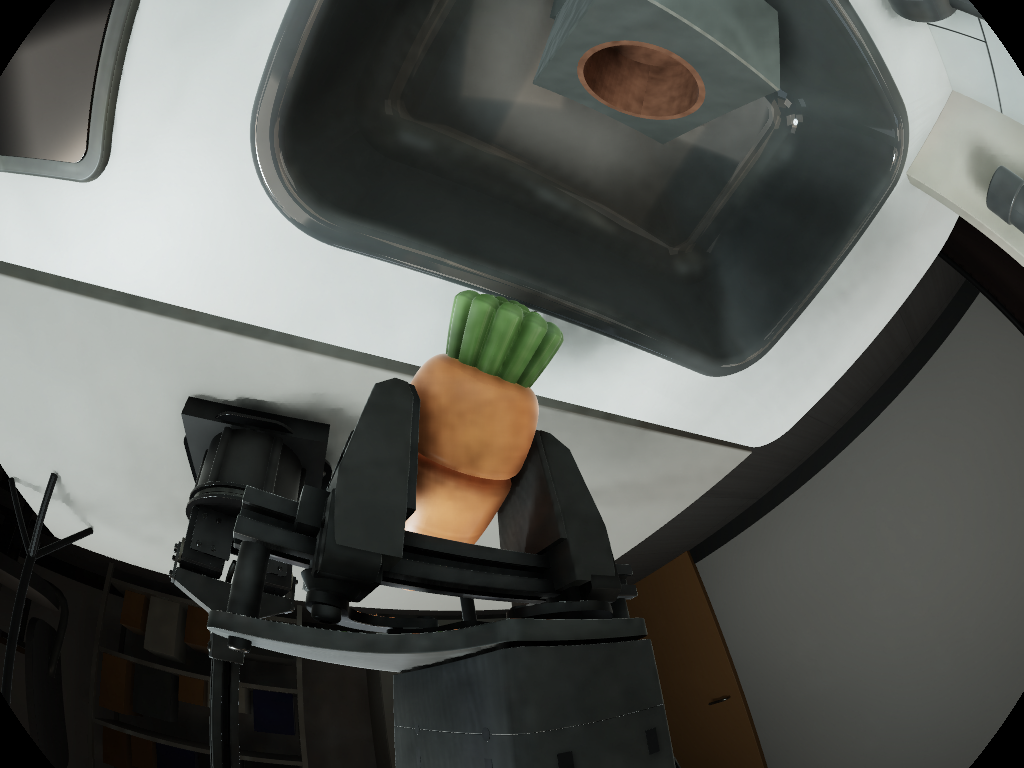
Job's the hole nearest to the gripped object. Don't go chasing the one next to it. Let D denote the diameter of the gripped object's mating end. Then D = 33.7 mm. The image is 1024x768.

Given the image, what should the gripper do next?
Tilt the gripped object's back end 8° to the right and 3° away from the viewer, pivoting on its leading end. Shift the gripped object 18.7 mm to the right. Then guide it straight in.
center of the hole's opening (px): (640, 83)
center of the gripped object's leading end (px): (516, 301)
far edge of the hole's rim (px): (630, 112)
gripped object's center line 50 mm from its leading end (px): (447, 468)
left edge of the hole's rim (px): (583, 68)
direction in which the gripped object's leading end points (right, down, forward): [0.39, -0.92, -0.07]
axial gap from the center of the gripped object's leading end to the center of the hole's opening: 78.6 mm
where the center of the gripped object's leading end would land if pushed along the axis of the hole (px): (582, 69)
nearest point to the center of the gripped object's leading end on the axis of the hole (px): (583, 319)
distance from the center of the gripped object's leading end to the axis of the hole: 18.7 mm
